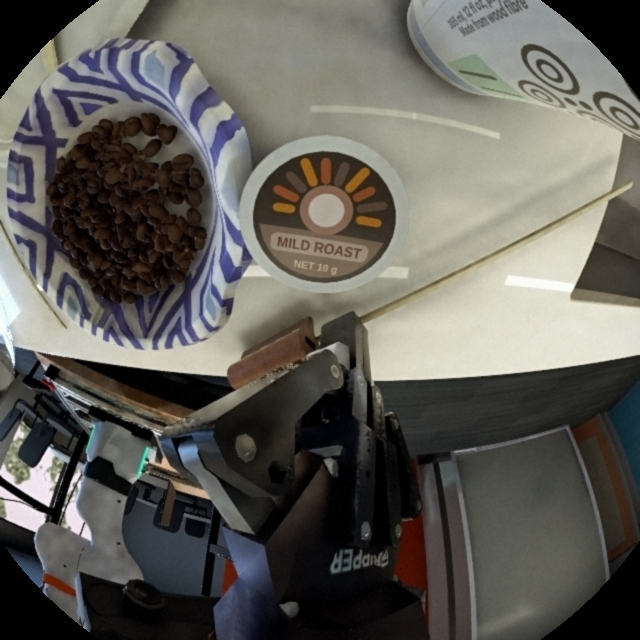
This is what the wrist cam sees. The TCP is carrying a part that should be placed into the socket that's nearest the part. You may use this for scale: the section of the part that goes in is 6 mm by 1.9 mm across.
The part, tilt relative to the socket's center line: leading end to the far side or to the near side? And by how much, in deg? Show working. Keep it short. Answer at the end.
If it were straight, the part would be seen about 64° from end-on
It's seen about 63° from end-on
Its back end leans 64 - 63 = 1° to the near side, so its leading end points to the far side
Final answer: 1° to the far side
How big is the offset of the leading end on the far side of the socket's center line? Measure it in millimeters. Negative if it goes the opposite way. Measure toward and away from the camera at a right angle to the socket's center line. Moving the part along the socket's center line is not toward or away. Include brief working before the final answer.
Leading end at (317, 340), socket at (310, 343)
Gap along the axis ≈ 0.2 mm
Pushed straight in, it lands at (317, 340)
Its miss has a component of 7.2 px to the far side
Scale that way ≈ 0.82 px/mm
Offset = 7.2 / 0.82 = 8.8 mm
Final answer: +8.8
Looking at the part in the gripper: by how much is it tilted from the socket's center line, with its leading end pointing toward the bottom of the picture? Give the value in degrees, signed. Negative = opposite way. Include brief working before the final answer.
Leading end at (317, 340)
50 mm back along its center line: (397, 302)
If it were straight, that would be at (396, 300)
The difference has a component of 1.9 px toward the bottom of the picture
At about 1.97 px/mm, that's 1.9 / 1.97 = 1.0 mm
Its back end leans asin(1.0 / 50) = 1° that way, so its leading end points toward the top of the picture
Final answer: -1
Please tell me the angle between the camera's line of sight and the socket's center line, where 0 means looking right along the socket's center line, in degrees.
62
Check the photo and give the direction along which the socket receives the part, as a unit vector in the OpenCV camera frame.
[-0.81, 0.43, 0.40]
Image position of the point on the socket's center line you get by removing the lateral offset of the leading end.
(310, 342)
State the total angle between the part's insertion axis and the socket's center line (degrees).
1
